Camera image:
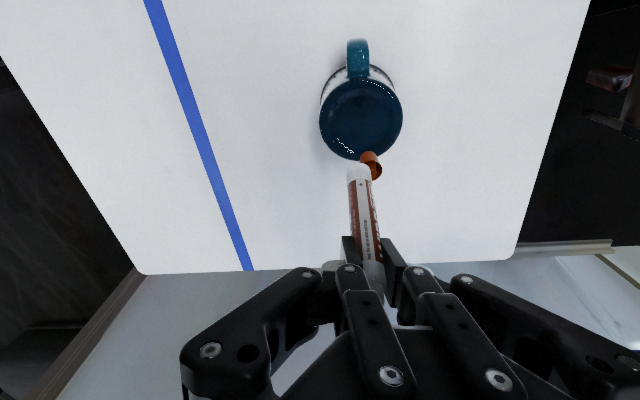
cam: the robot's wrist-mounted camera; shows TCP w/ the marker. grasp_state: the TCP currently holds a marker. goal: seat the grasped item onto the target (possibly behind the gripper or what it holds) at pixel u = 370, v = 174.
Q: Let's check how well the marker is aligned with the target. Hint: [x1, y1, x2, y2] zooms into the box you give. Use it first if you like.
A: [290, 120, 390, 220]
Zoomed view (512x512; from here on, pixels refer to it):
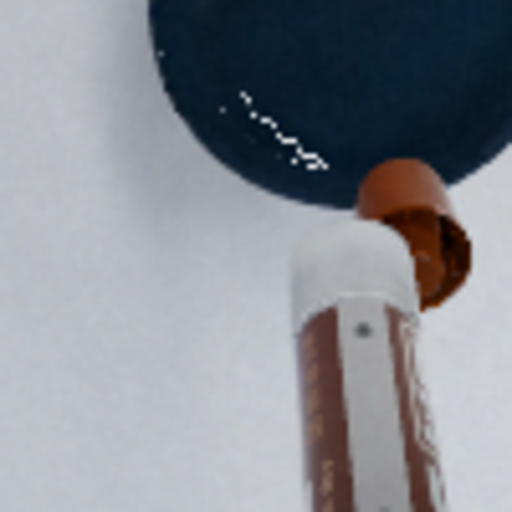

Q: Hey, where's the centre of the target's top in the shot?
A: (414, 277)

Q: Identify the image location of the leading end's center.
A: (348, 267)

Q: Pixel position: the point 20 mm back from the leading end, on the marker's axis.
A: (359, 362)

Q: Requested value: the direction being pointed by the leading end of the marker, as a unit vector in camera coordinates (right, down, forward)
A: [0.02, -0.71, 0.70]

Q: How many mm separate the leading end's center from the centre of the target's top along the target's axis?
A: 9.9 mm

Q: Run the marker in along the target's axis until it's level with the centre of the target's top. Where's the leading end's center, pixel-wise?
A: (346, 237)

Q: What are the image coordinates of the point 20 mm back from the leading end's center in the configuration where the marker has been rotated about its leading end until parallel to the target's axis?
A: (354, 335)

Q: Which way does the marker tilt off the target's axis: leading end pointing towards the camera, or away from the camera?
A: Towards

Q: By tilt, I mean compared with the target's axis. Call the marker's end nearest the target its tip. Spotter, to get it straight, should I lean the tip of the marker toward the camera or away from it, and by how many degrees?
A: Away from the camera, 13.2°

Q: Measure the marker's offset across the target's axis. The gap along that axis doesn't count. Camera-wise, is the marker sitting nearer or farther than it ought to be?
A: nearer

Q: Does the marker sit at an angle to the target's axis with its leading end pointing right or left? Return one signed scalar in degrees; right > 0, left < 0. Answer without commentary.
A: -0.2
